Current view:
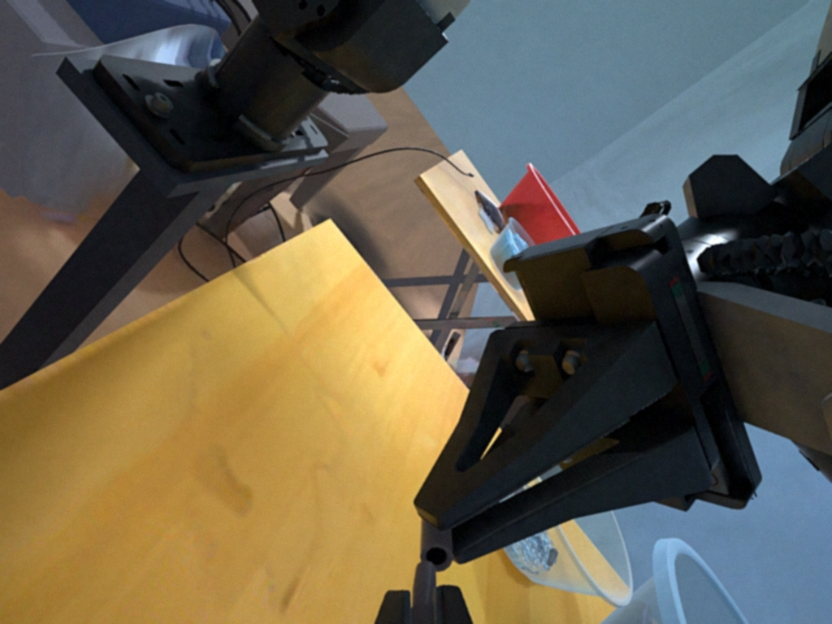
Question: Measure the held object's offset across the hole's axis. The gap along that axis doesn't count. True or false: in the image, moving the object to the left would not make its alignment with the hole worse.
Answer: False
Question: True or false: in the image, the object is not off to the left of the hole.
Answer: False
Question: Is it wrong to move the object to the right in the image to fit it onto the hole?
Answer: No
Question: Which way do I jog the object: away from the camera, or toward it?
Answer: away
